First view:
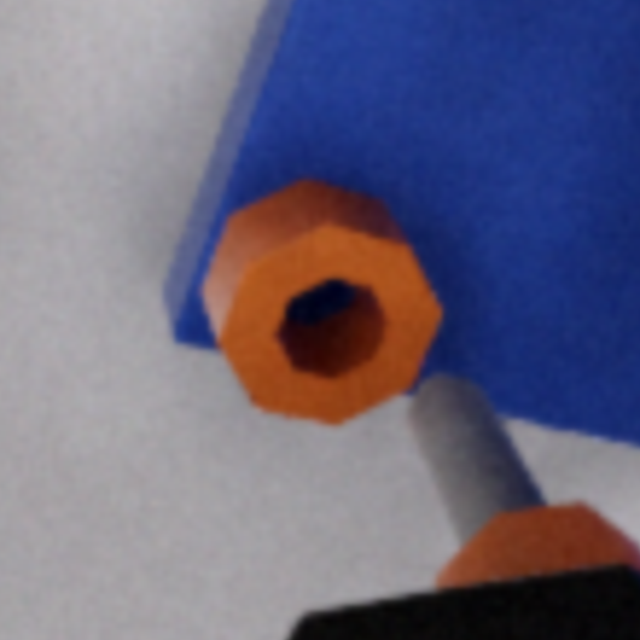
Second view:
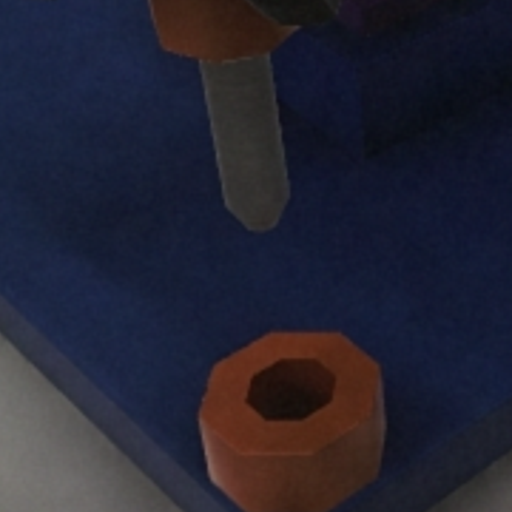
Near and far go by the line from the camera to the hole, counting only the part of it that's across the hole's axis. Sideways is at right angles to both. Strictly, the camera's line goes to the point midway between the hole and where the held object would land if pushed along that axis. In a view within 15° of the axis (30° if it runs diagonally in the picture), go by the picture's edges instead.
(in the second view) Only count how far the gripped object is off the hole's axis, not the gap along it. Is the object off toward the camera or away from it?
away
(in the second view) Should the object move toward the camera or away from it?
toward
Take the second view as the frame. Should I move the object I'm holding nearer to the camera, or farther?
I should move it nearer.
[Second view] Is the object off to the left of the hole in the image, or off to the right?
It's off to the left.
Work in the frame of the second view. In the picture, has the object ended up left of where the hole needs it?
Yes
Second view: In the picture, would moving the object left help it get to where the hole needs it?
No
